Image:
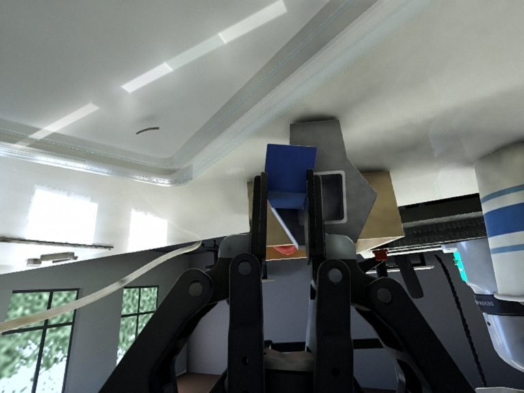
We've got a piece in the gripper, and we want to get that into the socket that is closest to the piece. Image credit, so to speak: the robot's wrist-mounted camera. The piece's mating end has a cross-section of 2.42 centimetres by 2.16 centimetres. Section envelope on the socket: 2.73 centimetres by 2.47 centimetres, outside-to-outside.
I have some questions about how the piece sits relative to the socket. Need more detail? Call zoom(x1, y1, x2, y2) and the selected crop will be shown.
zoom(210, 120, 410, 320)
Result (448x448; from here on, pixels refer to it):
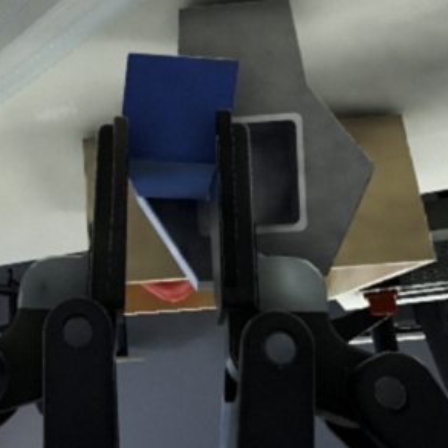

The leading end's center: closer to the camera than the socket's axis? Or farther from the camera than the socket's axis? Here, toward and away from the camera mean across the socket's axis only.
Farther

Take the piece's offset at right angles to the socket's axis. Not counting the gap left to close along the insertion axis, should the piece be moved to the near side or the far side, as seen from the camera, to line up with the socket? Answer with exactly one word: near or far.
near

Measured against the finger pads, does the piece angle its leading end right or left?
Right

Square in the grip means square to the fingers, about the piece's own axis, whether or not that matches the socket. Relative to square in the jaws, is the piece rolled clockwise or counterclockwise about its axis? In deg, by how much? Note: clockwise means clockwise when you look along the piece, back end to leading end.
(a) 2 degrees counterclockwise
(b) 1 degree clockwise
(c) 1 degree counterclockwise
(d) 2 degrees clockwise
d

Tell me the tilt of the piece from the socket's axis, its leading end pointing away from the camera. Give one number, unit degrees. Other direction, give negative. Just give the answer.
0

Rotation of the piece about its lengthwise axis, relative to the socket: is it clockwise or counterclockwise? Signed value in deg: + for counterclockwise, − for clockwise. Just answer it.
-6

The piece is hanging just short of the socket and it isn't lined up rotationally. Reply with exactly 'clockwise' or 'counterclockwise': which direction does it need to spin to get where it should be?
counterclockwise

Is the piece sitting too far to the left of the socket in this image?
Yes

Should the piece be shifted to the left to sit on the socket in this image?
No

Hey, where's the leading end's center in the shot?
x=178, y=154

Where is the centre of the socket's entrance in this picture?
x=251, y=173

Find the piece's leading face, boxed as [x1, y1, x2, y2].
[134, 108, 220, 202]

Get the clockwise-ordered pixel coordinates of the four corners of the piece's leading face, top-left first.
x=141, y=108, x=220, y=111, x=217, y=202, x=134, y=197

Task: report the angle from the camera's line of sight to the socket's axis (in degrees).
19 degrees

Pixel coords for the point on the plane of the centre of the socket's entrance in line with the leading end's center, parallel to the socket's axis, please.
x=178, y=157

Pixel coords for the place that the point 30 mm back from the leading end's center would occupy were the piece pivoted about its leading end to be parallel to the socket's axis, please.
x=175, y=104
